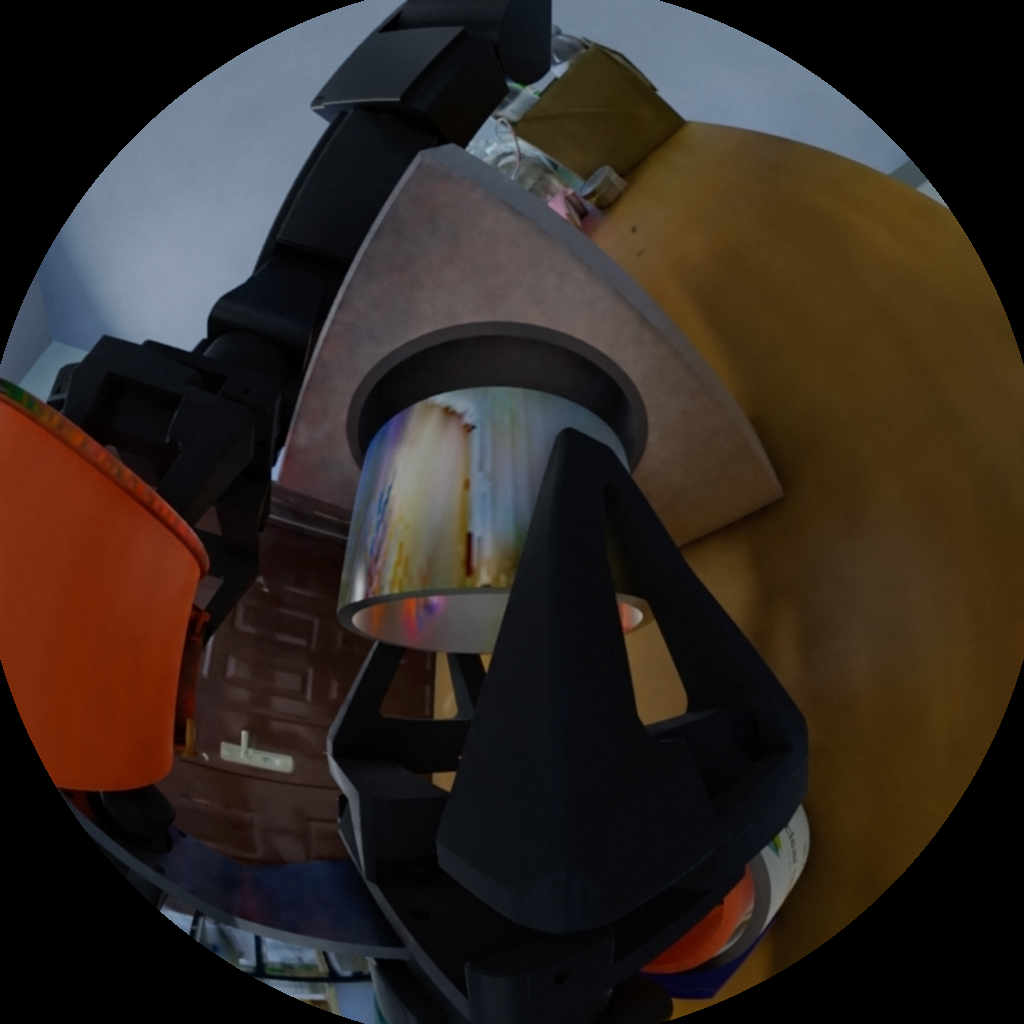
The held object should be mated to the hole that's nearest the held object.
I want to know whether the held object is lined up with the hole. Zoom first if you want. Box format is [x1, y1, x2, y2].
[210, 250, 670, 710]
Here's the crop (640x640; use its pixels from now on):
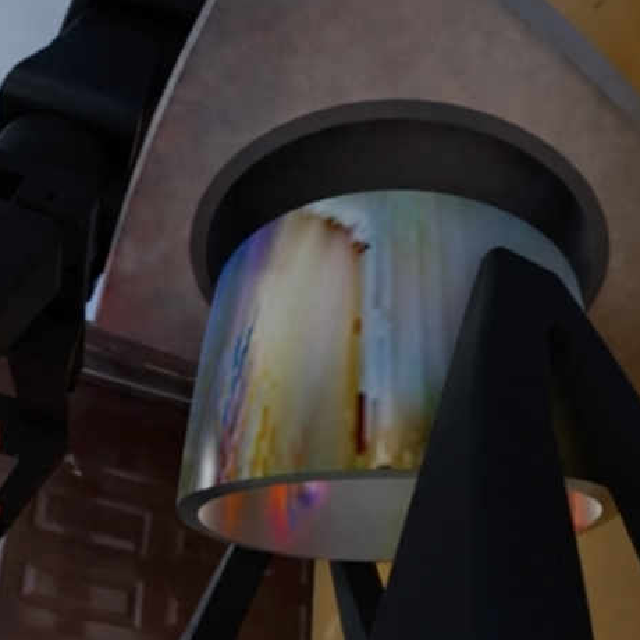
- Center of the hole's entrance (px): [399, 286]
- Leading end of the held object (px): [397, 329]
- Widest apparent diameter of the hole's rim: 388 px
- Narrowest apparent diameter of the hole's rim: 262 px
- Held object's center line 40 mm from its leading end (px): [399, 500]
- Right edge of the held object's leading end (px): [571, 330]
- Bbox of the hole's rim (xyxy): [205, 118, 592, 381]
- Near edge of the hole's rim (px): [402, 117]
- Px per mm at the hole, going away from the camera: 2.9
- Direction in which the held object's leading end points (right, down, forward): [-0.03, -0.87, 0.50]
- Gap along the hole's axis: 4 mm
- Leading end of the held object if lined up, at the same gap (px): [398, 299]
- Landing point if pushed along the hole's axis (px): [397, 317]
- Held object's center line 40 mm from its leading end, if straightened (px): [396, 499]
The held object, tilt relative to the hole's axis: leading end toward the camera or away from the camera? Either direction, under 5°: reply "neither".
neither
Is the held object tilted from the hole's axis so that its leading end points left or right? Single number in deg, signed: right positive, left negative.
-1
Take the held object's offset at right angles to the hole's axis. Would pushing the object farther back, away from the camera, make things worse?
Yes
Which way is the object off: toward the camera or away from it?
Away from the camera, 11 mm.
